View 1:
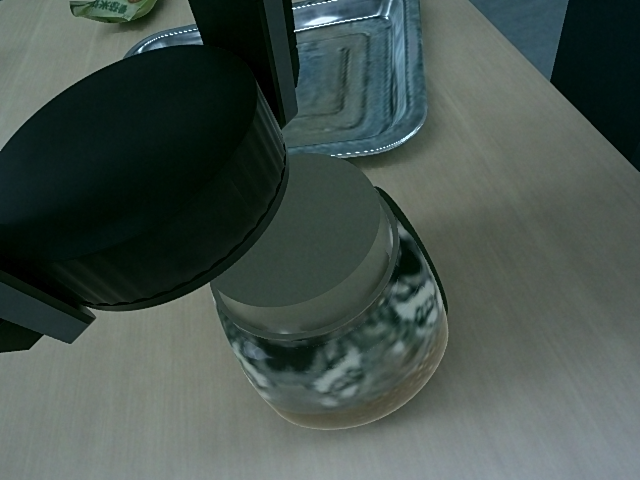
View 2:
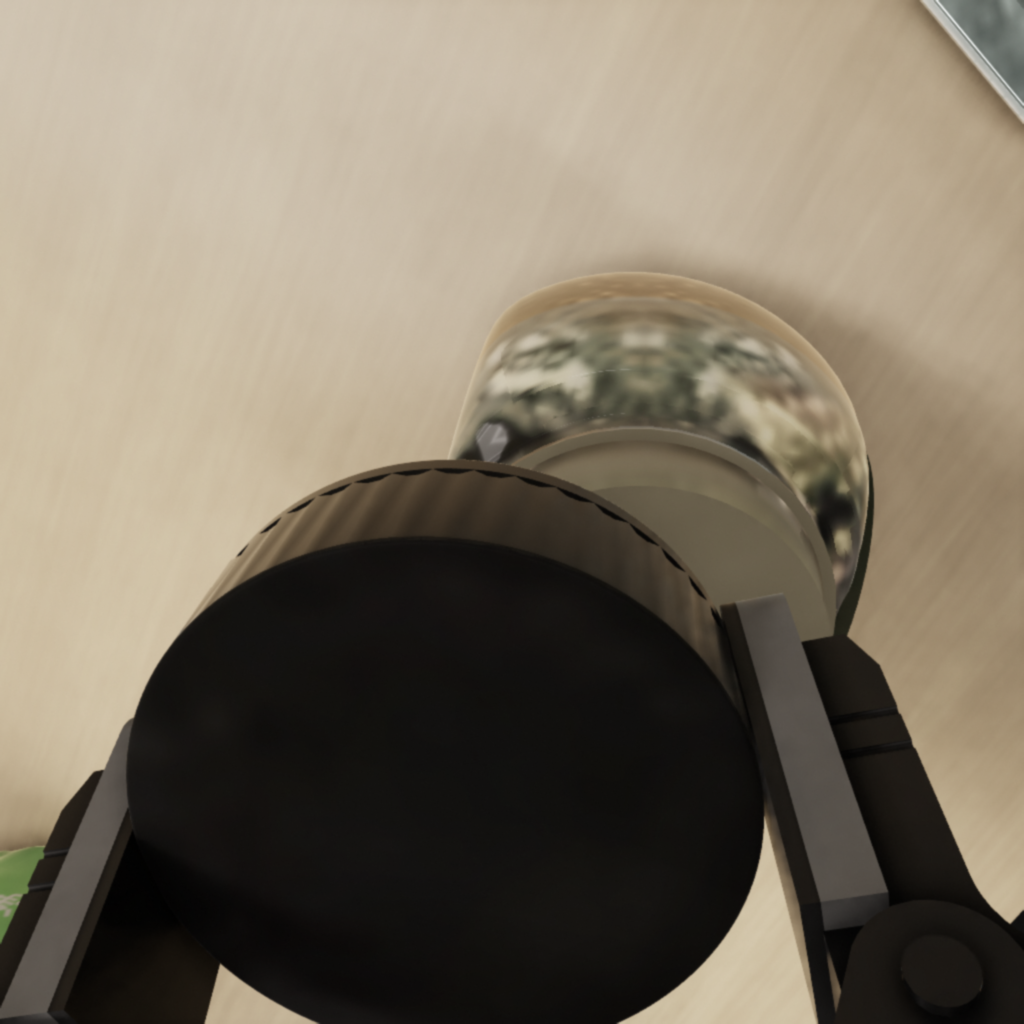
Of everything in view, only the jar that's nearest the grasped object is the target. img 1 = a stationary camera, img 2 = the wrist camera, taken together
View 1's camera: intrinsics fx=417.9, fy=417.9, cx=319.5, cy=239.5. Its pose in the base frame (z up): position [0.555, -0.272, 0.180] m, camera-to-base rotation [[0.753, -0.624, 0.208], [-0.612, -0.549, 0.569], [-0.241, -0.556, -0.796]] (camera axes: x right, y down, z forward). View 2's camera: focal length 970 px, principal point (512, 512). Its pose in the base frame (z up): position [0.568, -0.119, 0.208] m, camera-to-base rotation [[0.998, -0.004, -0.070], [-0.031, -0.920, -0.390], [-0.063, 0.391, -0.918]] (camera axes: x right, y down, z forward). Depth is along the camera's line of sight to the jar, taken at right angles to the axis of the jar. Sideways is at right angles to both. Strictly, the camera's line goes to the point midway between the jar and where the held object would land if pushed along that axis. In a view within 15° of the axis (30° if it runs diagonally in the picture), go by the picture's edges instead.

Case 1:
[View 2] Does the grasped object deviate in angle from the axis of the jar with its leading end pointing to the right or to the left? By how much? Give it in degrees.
0 degrees
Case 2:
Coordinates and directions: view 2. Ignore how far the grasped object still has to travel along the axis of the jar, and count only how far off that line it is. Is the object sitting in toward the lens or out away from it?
in
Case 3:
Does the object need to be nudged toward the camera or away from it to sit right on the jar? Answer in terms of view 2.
Away from it
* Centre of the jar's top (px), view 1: (286, 221)
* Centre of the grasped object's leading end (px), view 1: (166, 193)
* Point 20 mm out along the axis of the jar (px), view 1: (262, 174)
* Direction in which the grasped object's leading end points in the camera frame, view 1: [0.24, 0.56, 0.79]
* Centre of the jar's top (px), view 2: (634, 665)
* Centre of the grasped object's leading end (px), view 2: (463, 715)
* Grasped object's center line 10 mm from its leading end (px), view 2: (453, 769)
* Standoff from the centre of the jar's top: 26 mm
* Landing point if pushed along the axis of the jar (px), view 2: (483, 608)
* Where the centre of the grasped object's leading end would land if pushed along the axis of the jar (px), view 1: (213, 249)
